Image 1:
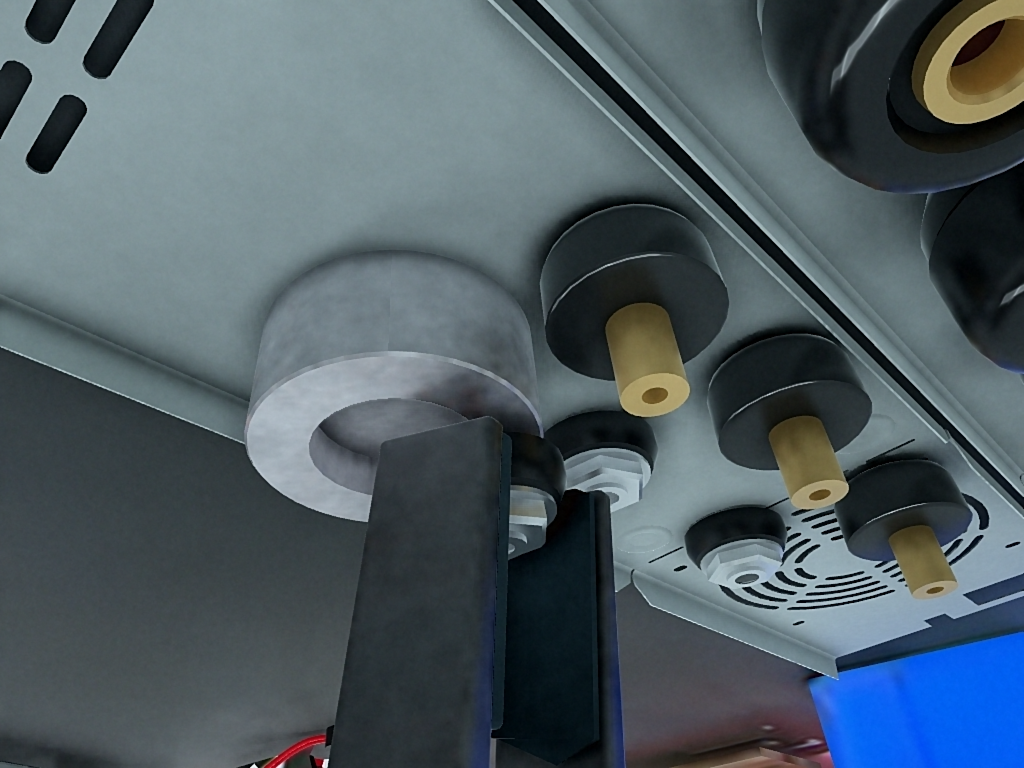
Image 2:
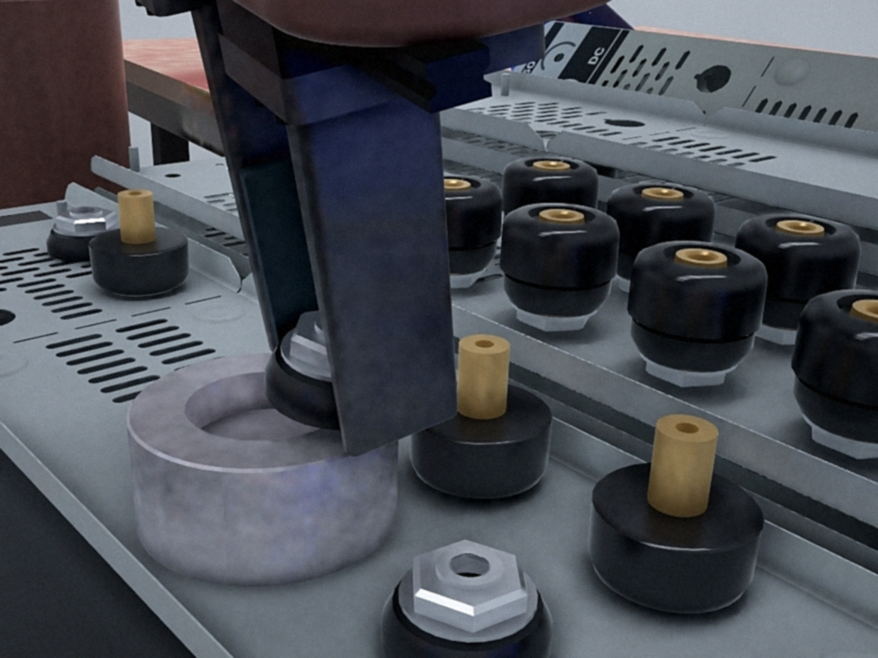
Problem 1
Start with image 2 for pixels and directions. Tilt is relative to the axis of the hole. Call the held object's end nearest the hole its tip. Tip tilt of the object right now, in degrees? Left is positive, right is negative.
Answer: +3°
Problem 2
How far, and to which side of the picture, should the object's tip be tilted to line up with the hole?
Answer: 3° to the right
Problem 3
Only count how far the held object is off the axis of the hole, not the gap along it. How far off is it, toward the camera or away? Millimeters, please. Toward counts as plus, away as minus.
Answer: +4.6 mm
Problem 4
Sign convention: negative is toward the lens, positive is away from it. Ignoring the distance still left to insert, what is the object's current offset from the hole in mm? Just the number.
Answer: -4.6
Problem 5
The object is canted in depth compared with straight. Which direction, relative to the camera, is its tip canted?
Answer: Away from the camera
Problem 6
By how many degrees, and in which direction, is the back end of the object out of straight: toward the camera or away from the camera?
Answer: 6°, toward the camera
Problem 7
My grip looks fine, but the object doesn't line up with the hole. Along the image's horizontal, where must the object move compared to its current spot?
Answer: To the left of it.
